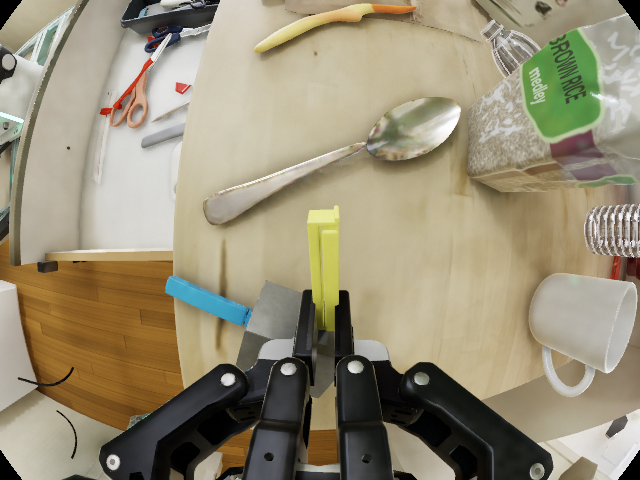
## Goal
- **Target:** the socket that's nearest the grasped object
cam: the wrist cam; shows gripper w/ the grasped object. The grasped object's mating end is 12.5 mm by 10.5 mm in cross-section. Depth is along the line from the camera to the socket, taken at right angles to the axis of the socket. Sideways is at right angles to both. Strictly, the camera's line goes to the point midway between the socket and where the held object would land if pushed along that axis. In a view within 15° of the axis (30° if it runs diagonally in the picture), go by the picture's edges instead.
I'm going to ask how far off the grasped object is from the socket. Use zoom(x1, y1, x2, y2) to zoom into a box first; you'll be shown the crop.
zoom(280, 240, 410, 370)
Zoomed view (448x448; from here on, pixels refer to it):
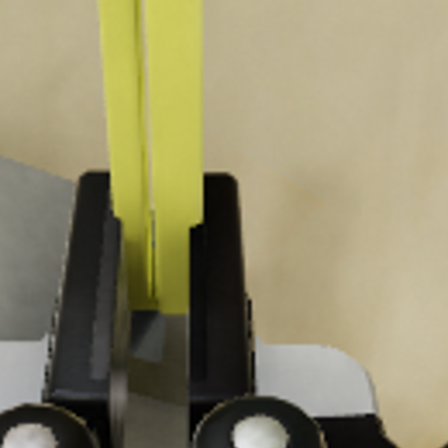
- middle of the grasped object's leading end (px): [161, 288]
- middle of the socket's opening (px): [127, 317]
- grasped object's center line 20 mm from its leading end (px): [158, 177]
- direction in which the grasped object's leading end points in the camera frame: [0.04, 0.87, 0.50]
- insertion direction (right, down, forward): [-0.35, 0.81, 0.46]
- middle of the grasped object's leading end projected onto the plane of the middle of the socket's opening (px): [137, 329]

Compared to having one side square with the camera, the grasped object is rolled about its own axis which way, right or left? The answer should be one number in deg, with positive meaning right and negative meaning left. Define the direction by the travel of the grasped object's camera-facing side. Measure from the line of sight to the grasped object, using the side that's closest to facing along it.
-2

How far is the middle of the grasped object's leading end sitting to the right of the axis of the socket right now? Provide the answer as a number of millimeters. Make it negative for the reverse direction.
+2

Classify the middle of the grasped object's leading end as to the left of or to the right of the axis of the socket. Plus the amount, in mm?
2 mm right

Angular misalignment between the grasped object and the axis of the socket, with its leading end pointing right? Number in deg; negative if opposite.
+21

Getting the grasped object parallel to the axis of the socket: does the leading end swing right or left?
left

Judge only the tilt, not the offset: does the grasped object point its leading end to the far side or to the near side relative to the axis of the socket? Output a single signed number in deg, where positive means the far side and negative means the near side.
+9

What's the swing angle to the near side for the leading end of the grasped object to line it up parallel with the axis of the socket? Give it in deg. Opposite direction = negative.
+9
